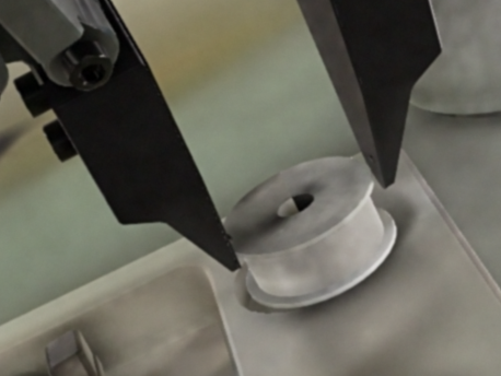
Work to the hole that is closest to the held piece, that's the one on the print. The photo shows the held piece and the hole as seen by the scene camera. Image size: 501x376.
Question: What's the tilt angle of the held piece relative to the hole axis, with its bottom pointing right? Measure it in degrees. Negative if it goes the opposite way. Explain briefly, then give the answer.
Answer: Bottom at (321, 257)
10 mm back along its center line: (296, 207)
If it were straight, that would be at (297, 207)
The difference has a component of 0.6 px left
At about 6.43 px/mm, that's 0.6 / 6.43 = 0.1 mm
Its rear end leans asin(0.1 / 10) = 1° that way, so its bottom points right
So: 1

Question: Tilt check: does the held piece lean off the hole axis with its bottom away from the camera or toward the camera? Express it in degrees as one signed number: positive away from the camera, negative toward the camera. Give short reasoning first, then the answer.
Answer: Bottom at (321, 257)
10 mm back along its center line: (296, 207)
If it were straight, that would be at (297, 207)
The difference has a component of 0.2 px toward the camera
At about 2.89 px/mm, that's 0.2 / 2.89 = 0.1 mm
Its rear end leans asin(0.1 / 10) = 1° that way, so its bottom points away from the camera
So: 1

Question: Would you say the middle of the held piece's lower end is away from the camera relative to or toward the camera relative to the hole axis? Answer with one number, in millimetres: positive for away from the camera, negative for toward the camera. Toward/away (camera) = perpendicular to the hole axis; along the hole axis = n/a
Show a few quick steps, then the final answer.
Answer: Bottom at (321, 257), hole at (310, 259)
Gap along the axis ≈ 1.8 mm
Pushed straight in, it lands at (325, 266)
Its miss has a component of 13.3 px toward the camera
Scale that way ≈ 3.01 px/mm
Offset = 13.3 / 3.01 = 4.4 mm
So: -4.4
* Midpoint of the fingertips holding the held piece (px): (303, 222)
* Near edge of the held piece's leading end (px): (340, 294)
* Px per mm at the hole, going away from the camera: 3.0
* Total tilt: 1°
